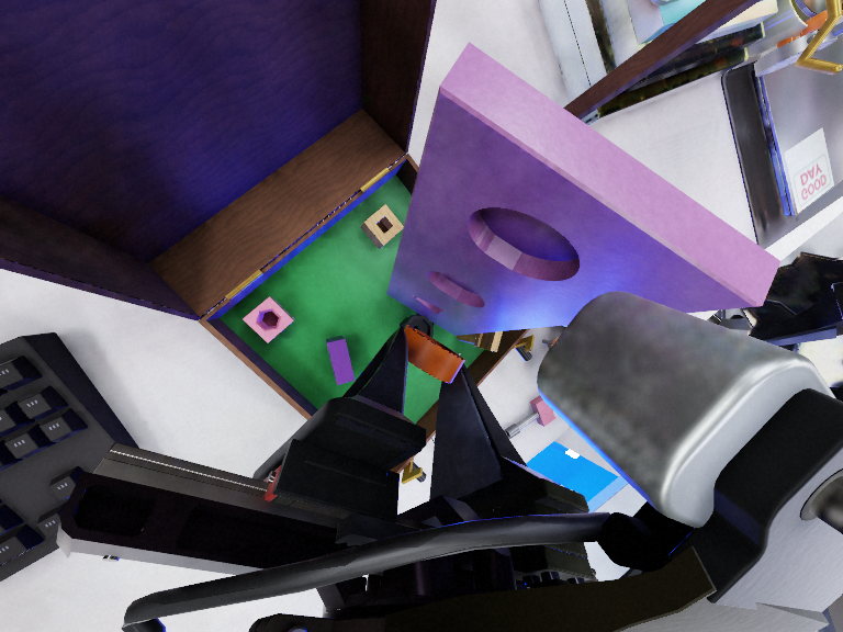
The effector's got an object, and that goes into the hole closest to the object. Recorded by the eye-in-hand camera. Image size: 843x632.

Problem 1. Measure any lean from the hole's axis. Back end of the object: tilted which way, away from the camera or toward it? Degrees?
Away from the camera, 9°
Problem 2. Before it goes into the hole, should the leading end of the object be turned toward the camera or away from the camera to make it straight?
away
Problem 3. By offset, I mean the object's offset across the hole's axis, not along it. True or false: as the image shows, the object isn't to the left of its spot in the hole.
True
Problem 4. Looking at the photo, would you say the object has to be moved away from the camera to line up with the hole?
Yes
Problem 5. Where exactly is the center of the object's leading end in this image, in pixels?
(436, 341)
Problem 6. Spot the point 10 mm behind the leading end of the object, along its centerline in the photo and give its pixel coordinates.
(425, 359)
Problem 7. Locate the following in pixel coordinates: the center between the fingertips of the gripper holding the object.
(425, 349)
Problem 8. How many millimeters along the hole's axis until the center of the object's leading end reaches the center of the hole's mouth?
30.4 mm
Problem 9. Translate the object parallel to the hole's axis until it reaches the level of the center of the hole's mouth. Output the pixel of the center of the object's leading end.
(466, 289)
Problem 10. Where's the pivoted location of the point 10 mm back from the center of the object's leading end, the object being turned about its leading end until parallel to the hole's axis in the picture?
(425, 359)
